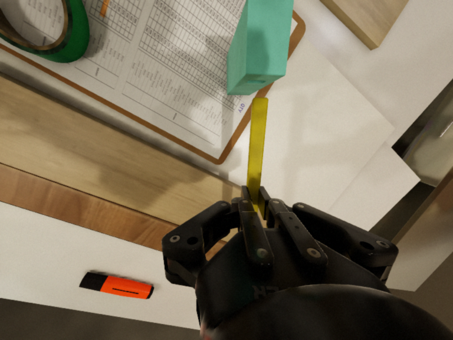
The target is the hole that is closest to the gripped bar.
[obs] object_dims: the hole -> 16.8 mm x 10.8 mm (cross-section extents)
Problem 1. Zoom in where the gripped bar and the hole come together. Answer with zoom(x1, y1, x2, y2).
zoom(210, 70, 310, 170)
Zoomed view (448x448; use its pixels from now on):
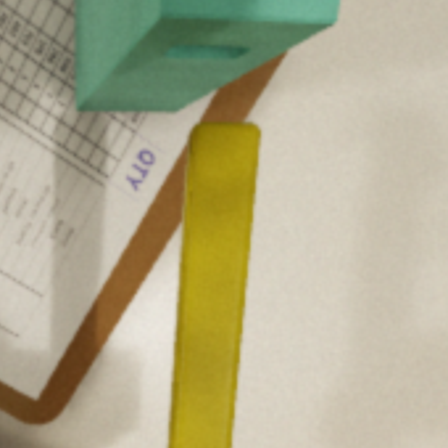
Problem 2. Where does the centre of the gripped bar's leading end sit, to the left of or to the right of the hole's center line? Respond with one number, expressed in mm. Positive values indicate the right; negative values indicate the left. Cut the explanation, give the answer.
+4.7
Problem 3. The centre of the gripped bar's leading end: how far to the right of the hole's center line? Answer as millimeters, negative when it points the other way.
+4.7
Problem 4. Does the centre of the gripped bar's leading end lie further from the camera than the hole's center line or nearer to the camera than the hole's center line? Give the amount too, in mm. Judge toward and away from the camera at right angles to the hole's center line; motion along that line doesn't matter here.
Hard to tell from this view: probably between 3.0 mm nearer and 7.0 mm further. I'd look again from closer, or from another side.
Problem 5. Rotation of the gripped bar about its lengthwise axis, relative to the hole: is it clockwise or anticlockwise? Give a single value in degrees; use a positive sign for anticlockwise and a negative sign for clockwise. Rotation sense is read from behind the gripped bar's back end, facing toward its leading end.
+10
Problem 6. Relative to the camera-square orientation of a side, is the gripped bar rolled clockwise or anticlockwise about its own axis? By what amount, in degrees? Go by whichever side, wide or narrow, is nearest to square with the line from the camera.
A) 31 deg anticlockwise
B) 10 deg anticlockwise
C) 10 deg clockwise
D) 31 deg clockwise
C
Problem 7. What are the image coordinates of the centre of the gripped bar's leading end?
(224, 124)
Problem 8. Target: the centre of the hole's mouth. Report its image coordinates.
(206, 52)
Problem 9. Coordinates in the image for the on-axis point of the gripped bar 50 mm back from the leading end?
(206, 356)
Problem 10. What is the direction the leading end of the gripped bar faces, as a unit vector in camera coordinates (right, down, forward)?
[0.02, -0.96, -0.27]
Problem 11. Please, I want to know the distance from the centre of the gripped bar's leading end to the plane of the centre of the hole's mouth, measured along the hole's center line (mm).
13.4 mm
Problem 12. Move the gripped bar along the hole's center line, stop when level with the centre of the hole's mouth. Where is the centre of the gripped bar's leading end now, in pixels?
(229, 53)
